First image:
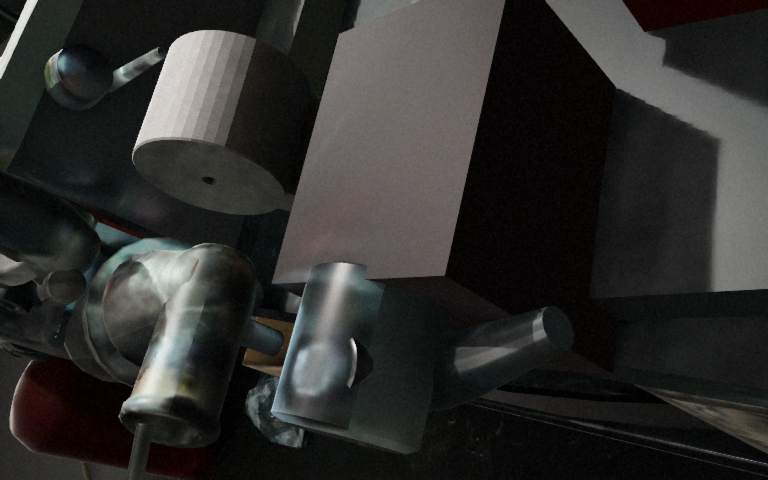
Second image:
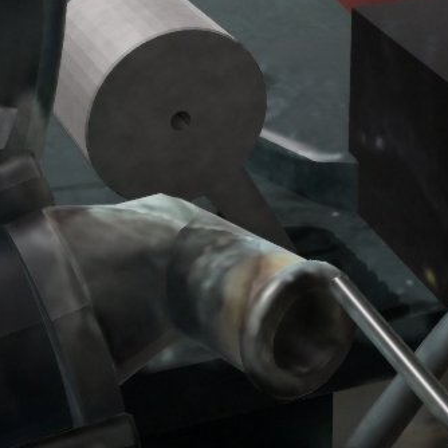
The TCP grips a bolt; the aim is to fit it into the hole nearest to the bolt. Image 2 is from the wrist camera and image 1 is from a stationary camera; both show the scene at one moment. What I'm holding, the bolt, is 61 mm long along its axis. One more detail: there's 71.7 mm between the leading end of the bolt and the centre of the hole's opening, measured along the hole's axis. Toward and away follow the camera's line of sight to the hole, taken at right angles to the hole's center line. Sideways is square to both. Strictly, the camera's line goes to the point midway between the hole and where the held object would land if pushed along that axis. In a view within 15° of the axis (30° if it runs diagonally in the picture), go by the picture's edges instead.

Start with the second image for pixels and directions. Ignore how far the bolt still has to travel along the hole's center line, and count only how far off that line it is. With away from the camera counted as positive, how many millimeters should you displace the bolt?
-1.8 mm
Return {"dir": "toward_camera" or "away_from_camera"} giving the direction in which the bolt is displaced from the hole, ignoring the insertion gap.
{"dir": "away_from_camera"}
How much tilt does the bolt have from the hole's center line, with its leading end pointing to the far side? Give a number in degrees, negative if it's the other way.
-5.2
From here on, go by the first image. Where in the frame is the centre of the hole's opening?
(210,180)
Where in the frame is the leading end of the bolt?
(145,423)
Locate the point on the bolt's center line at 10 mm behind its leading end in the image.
(137,464)
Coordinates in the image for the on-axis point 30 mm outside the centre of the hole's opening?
(182,273)
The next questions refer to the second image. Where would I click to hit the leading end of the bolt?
(337,282)
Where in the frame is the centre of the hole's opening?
(180,120)
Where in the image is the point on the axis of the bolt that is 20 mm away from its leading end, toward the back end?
(395,351)
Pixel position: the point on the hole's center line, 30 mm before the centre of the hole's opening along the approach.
(235,177)
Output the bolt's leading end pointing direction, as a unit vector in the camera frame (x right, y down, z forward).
[-0.50, -0.54, 0.67]
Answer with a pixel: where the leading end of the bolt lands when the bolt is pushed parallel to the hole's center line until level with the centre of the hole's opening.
(185,125)
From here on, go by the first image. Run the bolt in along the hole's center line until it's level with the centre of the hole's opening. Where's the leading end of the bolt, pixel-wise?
(216,182)
